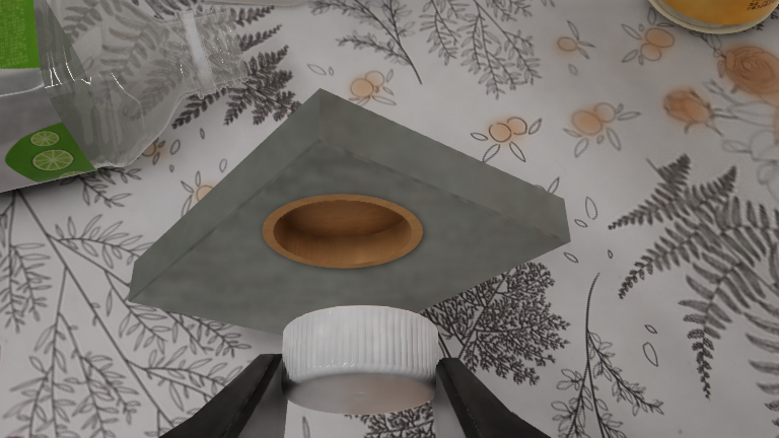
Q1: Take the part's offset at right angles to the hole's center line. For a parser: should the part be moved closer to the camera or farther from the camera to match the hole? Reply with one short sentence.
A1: It should be moved farther from the camera.
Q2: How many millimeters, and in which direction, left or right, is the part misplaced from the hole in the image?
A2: 4.2 mm, right
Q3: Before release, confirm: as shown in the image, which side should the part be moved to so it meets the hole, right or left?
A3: Left
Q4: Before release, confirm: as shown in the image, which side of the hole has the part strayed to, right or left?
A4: Right
